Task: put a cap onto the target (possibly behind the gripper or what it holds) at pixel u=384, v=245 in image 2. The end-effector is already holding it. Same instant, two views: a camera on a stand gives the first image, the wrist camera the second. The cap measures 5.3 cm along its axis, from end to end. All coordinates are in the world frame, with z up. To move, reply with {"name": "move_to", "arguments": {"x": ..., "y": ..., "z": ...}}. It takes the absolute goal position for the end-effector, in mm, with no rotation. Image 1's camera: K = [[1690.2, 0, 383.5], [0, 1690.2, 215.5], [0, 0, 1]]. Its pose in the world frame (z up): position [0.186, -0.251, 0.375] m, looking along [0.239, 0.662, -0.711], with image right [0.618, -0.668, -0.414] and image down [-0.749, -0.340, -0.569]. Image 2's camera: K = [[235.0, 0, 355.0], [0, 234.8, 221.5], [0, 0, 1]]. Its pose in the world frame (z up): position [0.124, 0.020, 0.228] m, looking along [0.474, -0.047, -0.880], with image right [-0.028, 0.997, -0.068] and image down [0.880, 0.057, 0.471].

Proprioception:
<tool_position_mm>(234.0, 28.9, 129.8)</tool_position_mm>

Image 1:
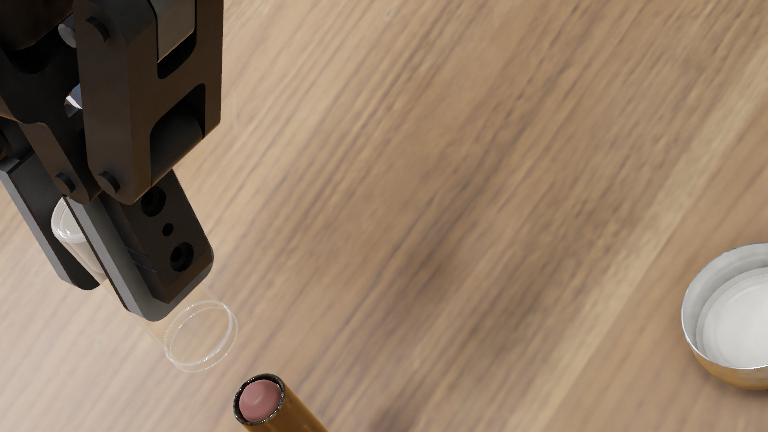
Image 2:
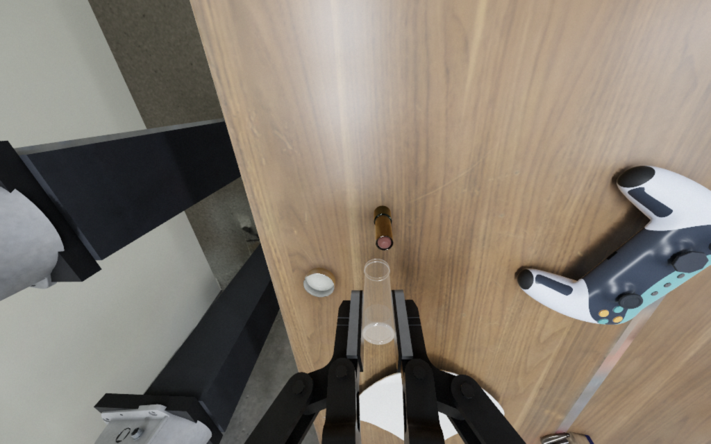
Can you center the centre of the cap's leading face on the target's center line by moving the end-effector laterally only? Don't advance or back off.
{"name": "move_to", "arguments": {"x": 234.9, "y": 35.8, "z": 129.8}}
